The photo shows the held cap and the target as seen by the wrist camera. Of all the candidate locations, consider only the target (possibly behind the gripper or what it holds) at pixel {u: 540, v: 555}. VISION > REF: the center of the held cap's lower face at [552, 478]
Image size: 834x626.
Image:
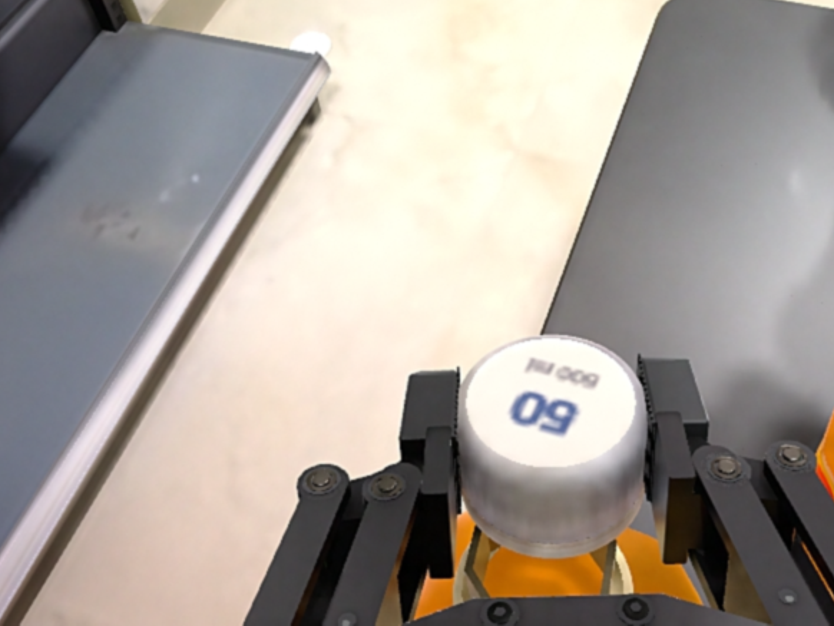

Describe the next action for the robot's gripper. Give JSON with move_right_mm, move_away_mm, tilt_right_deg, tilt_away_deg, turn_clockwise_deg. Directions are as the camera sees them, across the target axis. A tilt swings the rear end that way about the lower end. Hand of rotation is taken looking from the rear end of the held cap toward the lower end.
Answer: {"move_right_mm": -2.5, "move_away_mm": -12.2, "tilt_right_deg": 0, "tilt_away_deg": -13, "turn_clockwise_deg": 0}
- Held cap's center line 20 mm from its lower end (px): [550, 401]
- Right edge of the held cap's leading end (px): [644, 475]
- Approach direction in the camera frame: [0.05, 0.63, 0.78]
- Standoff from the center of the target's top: 4.1 mm
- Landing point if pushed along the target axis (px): [552, 487]
